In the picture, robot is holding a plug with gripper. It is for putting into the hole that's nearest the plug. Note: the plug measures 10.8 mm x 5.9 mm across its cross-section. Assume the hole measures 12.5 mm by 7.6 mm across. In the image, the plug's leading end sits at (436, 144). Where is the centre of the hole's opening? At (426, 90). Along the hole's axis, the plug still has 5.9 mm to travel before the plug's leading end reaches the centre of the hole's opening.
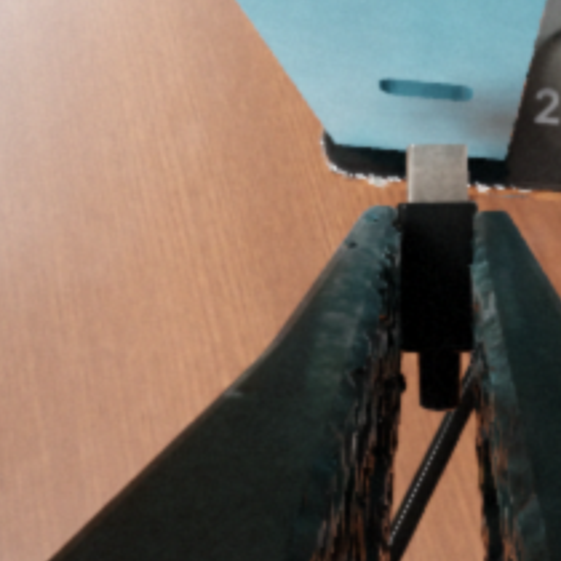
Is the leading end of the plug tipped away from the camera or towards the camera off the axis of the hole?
Towards

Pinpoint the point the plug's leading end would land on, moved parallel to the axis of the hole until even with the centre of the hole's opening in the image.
(441, 102)

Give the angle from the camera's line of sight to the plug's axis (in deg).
85°

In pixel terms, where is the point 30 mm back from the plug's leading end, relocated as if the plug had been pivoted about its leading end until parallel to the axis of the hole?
(411, 396)

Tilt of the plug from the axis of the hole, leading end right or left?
Left

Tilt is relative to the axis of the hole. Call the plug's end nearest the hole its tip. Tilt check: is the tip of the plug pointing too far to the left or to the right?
left

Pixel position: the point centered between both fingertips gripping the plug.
(437, 253)

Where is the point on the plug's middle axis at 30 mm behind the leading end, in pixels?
(439, 393)

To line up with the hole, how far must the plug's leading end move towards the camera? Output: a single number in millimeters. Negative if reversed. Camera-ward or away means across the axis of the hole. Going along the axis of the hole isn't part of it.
5

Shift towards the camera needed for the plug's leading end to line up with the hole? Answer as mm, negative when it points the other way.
5

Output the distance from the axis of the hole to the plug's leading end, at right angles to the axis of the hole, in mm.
6 mm
